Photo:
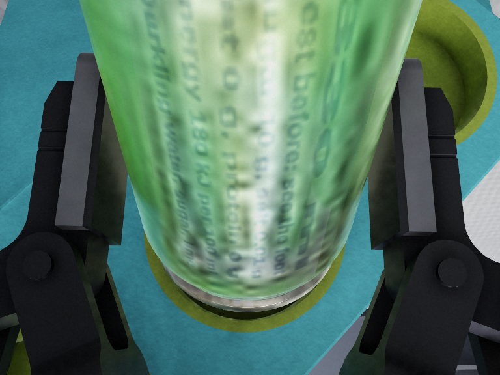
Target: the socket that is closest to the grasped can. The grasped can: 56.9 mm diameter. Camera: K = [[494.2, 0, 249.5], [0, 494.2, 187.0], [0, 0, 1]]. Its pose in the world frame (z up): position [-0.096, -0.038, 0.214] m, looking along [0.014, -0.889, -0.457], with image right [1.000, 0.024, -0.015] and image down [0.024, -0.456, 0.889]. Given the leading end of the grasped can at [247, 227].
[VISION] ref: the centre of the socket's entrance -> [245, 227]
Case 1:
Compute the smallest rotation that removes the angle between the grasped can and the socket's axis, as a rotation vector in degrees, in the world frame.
[25, 0, -1]
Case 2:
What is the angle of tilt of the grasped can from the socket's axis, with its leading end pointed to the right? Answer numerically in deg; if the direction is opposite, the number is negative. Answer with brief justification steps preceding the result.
Leading end at [247, 227]
50 mm back along its center line: [248, 97]
If it were straight, that would be at [250, 187]
The difference has a component of 1.4 px to the left
At about 4.91 px/mm, that's 1.4 / 4.91 = 0.3 mm
Its rear end leans asin(0.3 / 50) = 0° that way
Answer: 0
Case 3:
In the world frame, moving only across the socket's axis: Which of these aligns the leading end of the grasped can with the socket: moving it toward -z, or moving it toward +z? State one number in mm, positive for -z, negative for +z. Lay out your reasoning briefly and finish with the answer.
Move to the right ≈ -0.3 mm, along [1.00, 0.00, -0.02]
Move toward the bottom of the picture ≈ -2.4 mm, along [0.02, -0.23, 0.97]
z: -0.3 × -0.02 + -2.4 × 0.97 = -2.3 mm
Answer: 2.3
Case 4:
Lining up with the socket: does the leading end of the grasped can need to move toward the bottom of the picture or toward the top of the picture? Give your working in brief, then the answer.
Leading end at [247, 227], socket at [245, 227]
Gap along the axis ≈ 14.9 mm
Pushed straight in, it lands at [246, 234]
Its miss has a component of 7.5 px toward the bottom of the picture
Scale that way ≈ 3.08 px/mm
Offset = 7.5 / 3.08 = 2.4 mm
Answer: Up
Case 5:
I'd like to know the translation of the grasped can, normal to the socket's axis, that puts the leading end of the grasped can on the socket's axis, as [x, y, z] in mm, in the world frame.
[-0.3, 0.6, -2.4]
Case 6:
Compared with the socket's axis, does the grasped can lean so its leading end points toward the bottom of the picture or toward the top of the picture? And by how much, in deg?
Down, 25°
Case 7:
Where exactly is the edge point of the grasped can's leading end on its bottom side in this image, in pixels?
[247, 312]
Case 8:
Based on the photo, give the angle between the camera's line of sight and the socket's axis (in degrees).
9°
